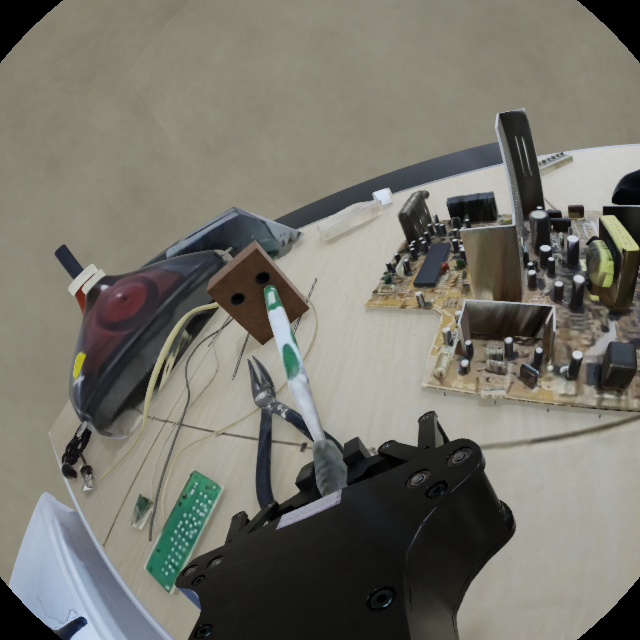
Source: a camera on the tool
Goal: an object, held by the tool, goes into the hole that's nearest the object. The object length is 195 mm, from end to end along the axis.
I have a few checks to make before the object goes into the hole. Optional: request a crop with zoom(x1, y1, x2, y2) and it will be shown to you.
zoom(210, 250, 310, 350)
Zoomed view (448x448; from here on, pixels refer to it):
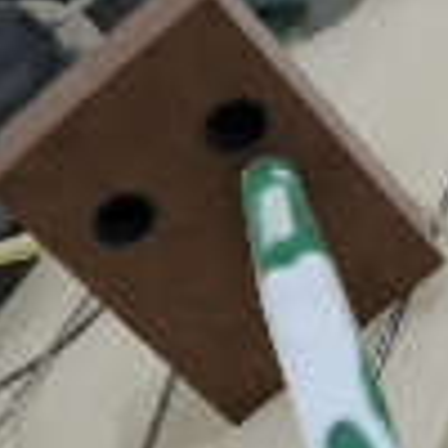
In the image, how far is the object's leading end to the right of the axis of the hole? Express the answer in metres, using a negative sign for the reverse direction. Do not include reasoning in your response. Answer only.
+0.0037
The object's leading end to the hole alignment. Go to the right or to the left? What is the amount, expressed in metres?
left, 0.0037 m
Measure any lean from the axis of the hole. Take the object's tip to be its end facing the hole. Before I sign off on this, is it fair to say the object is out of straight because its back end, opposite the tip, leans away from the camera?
Yes
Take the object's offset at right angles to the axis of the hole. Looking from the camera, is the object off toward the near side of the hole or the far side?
Far side
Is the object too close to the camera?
No.
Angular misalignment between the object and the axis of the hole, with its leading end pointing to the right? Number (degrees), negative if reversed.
-1
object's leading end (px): x=266, y=177
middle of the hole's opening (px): x=235, y=126
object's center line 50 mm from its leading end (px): x=308, y=313
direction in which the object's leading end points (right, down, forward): [-0.29, -0.53, 0.80]
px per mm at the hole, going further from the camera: 4.6
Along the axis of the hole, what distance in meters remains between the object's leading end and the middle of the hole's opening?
Unclear from this far: probably 0.0000 to 0.0240 m. A closer look would help.
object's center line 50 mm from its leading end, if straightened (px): x=297, y=293
